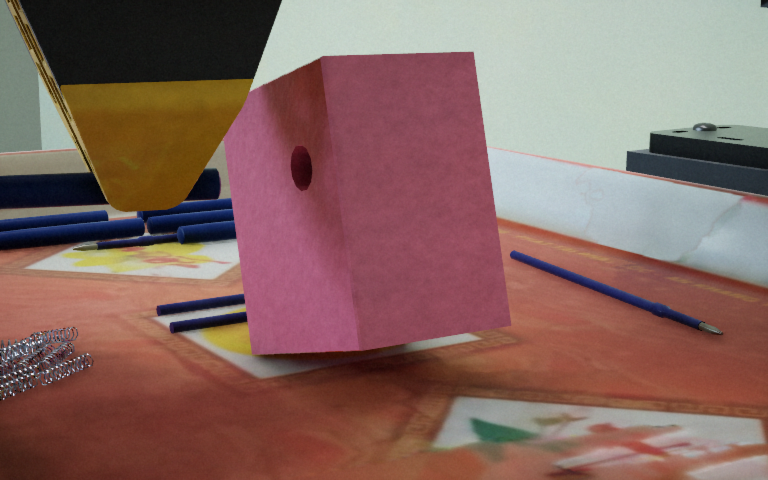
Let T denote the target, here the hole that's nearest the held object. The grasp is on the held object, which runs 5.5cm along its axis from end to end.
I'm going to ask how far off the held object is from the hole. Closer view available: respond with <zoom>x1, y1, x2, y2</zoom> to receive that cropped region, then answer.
<zoom>170, 80, 360, 270</zoom>
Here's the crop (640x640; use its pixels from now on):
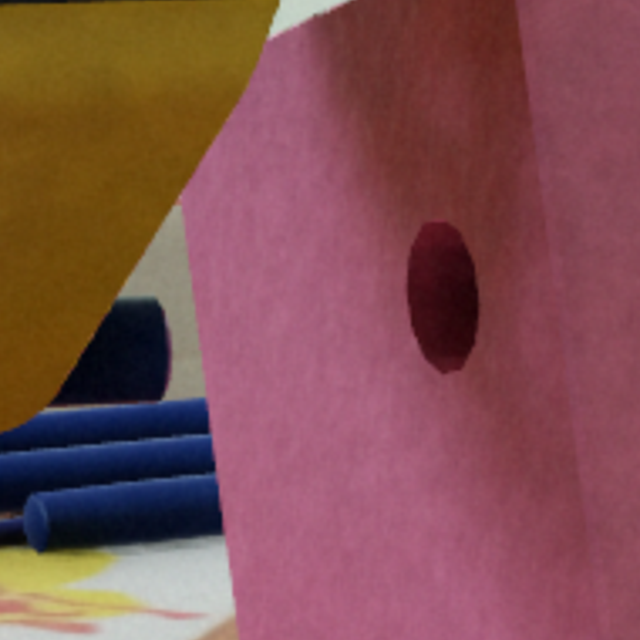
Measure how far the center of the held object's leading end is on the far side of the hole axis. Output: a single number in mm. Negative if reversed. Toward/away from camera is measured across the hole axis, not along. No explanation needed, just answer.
-2.3
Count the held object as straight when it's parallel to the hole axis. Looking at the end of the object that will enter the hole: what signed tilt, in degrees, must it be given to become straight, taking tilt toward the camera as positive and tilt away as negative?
-11.7°
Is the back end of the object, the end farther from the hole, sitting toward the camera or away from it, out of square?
Away from it
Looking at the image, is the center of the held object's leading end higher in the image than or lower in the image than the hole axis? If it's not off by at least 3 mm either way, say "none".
none
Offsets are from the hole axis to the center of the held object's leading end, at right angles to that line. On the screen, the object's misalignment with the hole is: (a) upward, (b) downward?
(b) downward
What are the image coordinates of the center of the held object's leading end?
(163, 348)
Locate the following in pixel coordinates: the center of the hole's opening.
(442, 296)
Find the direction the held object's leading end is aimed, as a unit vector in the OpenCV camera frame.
[0.94, -0.06, 0.33]
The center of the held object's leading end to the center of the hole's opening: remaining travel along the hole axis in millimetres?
21.5 mm
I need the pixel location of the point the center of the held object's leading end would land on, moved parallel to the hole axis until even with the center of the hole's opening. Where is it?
(460, 323)
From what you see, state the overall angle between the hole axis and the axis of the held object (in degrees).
11.9°
